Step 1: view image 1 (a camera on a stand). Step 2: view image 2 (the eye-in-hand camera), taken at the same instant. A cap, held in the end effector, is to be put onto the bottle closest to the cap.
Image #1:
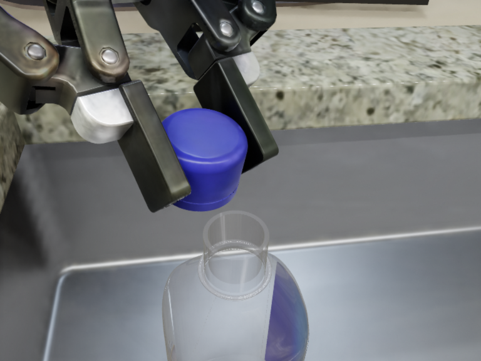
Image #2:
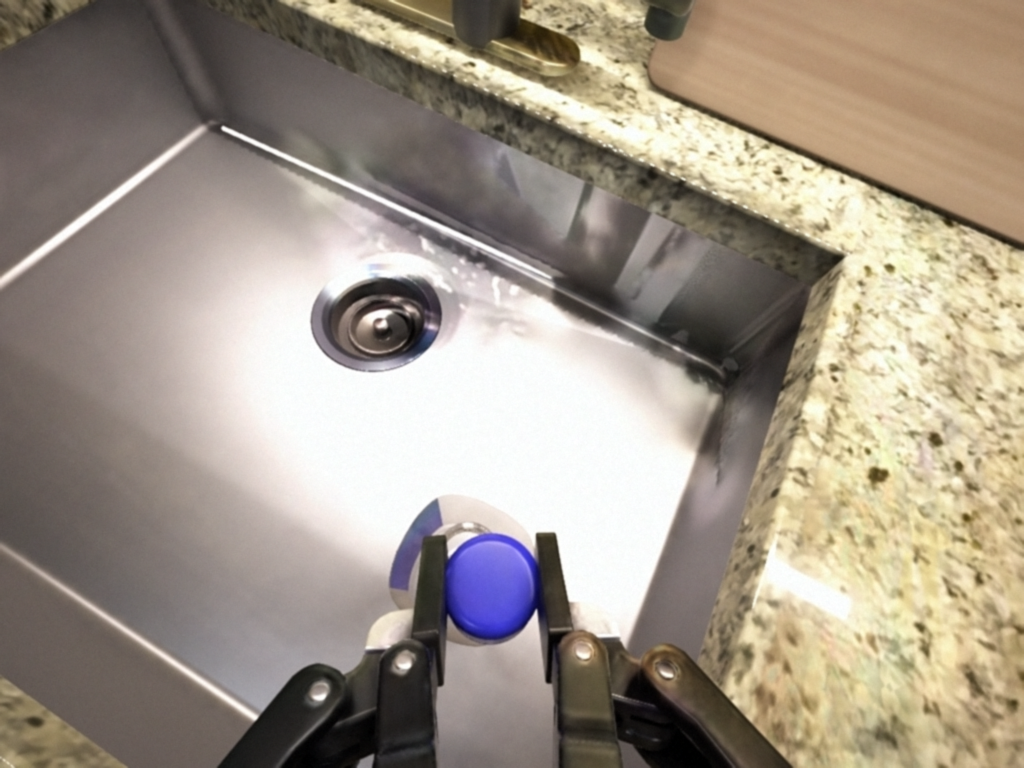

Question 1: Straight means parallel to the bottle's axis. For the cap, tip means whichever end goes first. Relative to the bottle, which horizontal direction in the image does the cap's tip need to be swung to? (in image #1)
Right
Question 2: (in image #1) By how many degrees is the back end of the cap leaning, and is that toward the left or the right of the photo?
7°, toward the right.
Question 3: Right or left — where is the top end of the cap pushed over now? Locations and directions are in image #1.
It is pushed over to the right.
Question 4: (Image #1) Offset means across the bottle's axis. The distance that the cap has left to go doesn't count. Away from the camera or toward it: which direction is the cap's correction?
Toward the camera.
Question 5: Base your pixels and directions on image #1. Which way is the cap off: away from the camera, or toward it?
away
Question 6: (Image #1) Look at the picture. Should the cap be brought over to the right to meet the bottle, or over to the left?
right
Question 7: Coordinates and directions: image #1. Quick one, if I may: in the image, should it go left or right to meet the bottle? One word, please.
right
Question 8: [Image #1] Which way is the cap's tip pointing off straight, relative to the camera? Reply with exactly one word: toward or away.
away
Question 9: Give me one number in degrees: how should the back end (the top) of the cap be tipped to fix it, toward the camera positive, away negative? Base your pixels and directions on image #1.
-5°
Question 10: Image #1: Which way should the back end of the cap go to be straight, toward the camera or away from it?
Away from the camera, by 5°.
